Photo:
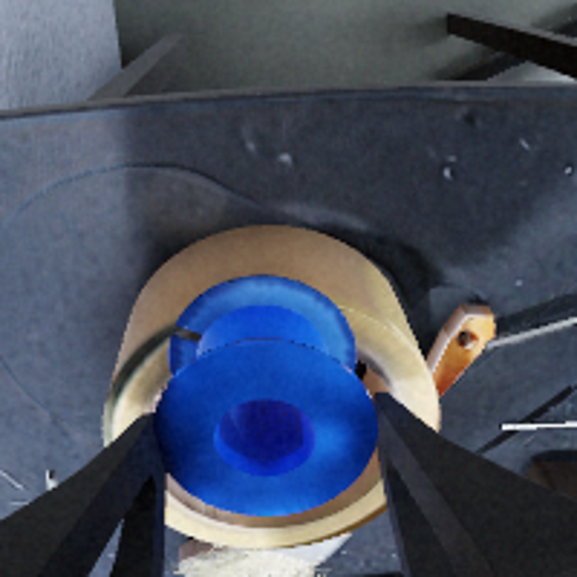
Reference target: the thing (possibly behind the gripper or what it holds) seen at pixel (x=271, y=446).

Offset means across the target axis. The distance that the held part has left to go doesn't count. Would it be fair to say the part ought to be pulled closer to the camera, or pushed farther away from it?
pushed
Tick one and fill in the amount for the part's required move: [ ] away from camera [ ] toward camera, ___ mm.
Away from camera, 35.7 mm
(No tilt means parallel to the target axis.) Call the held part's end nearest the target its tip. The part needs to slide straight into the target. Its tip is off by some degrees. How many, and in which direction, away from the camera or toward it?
2.6 degrees, away from the camera.
